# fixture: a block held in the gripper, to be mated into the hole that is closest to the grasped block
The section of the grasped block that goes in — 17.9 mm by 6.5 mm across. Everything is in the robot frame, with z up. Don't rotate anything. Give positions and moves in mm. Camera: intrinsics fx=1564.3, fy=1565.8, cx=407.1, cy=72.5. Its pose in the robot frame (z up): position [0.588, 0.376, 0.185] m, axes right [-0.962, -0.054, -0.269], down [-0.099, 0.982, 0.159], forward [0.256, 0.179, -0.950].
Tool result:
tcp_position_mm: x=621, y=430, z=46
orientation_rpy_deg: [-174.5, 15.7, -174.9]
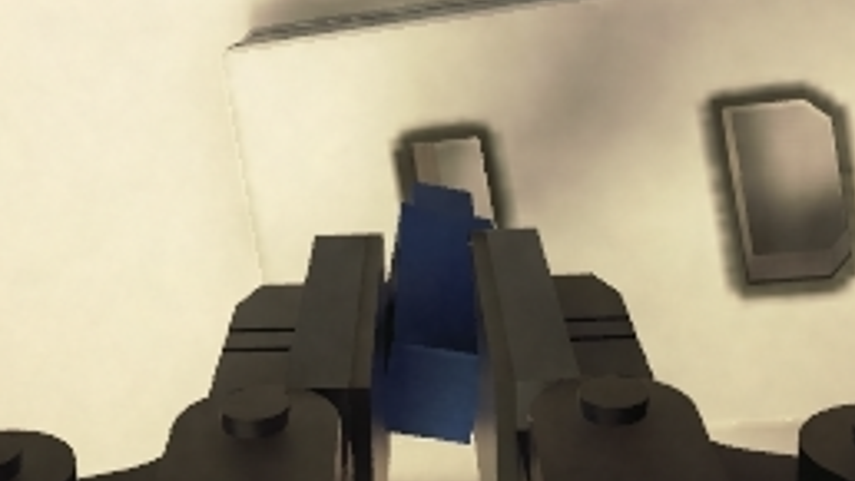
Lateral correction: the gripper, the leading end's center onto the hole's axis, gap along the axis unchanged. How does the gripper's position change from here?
x=0, y=0, z=0
